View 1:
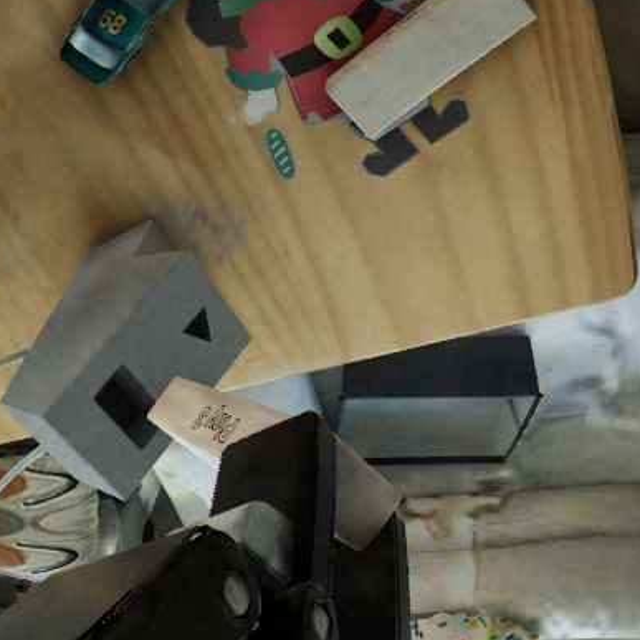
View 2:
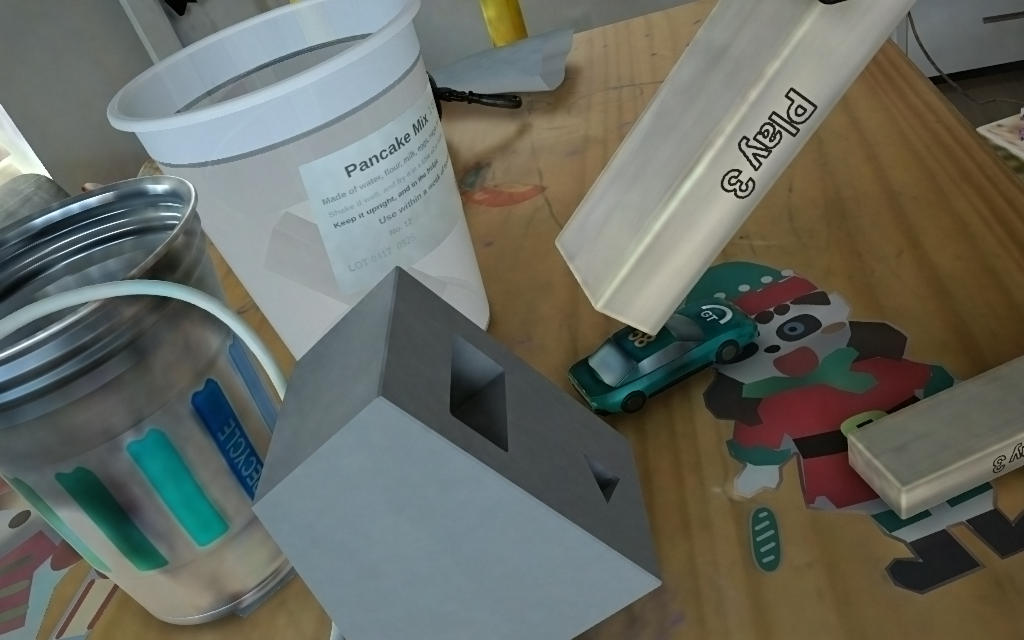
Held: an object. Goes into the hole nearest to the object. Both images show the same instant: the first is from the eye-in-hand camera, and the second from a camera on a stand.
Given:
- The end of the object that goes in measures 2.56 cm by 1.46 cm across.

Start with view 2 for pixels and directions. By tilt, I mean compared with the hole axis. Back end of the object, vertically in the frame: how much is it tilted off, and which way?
14°, up
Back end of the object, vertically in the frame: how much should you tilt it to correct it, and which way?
14°, down
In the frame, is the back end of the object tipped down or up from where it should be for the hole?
up
